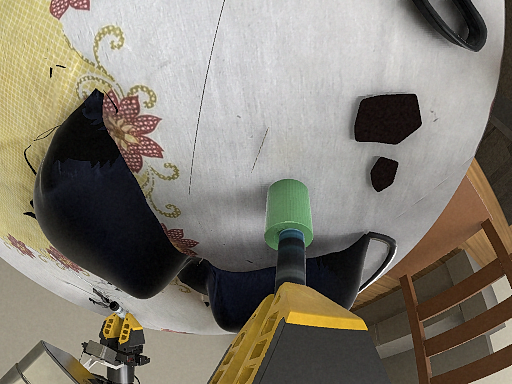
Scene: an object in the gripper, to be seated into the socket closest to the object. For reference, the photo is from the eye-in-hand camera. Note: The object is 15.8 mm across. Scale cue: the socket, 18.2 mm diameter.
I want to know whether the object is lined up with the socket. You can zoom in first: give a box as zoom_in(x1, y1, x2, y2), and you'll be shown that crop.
zoom_in(260, 190, 360, 290)
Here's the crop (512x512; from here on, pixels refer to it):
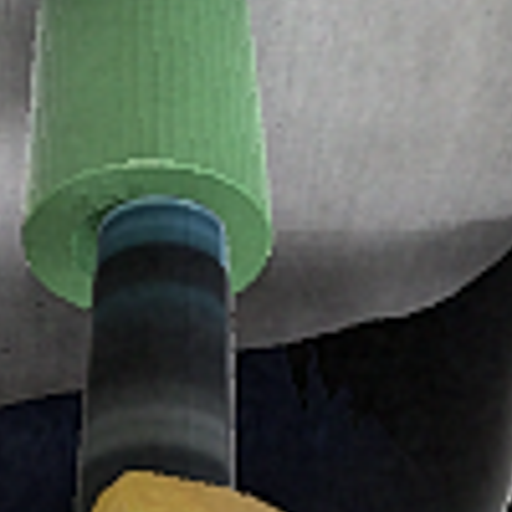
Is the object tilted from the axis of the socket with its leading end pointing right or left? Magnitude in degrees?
right, 1°
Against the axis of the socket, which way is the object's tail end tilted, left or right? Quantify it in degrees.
left, 1°
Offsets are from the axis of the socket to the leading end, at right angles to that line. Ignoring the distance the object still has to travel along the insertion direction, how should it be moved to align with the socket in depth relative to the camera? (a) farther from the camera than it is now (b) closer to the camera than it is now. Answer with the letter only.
a
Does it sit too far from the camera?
No.
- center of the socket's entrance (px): (147, 247)
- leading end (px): (162, 236)
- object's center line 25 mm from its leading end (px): (158, 425)
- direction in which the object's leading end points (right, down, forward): [0.10, -0.67, 0.73]
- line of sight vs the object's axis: 52°
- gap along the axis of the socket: 2.2 mm
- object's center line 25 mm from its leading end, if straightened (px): (164, 423)
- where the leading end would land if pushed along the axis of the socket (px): (161, 221)
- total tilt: 1°
